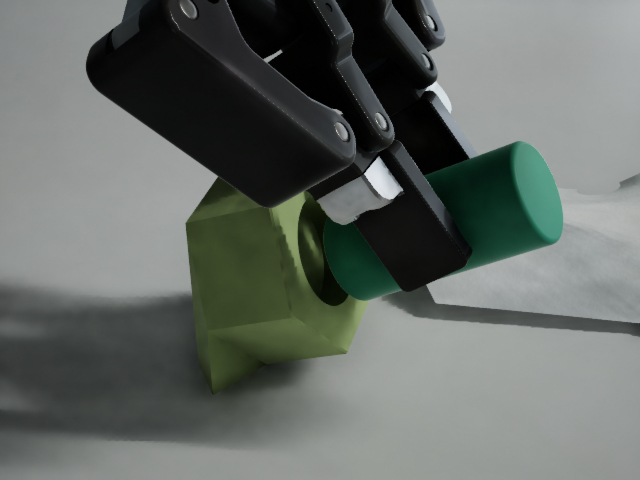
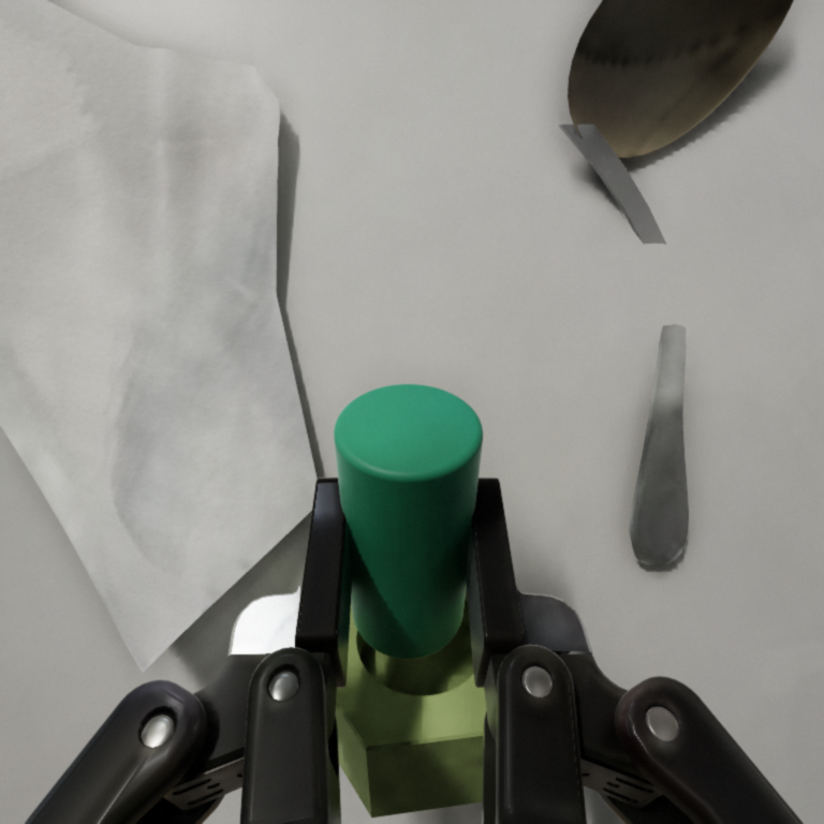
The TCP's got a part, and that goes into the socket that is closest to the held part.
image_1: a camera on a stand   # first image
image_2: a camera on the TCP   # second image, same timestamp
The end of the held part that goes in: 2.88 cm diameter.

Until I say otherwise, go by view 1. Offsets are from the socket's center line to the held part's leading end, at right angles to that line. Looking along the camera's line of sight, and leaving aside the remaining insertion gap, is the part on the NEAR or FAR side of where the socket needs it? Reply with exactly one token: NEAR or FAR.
FAR
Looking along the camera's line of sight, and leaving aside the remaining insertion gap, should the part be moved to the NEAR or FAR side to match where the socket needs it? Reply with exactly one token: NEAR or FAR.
NEAR
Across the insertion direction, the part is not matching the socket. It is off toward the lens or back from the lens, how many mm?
Back from the lens, 5.0 mm.
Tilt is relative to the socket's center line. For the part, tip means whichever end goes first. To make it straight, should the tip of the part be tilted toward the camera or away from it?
The tip should be tilted 4° toward the camera.
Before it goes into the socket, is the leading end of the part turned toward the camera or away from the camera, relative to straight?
away
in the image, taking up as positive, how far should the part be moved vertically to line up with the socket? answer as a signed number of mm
+2.7 mm
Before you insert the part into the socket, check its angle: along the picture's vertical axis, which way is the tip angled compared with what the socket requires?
Down
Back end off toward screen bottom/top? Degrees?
Toward screen top, 7°
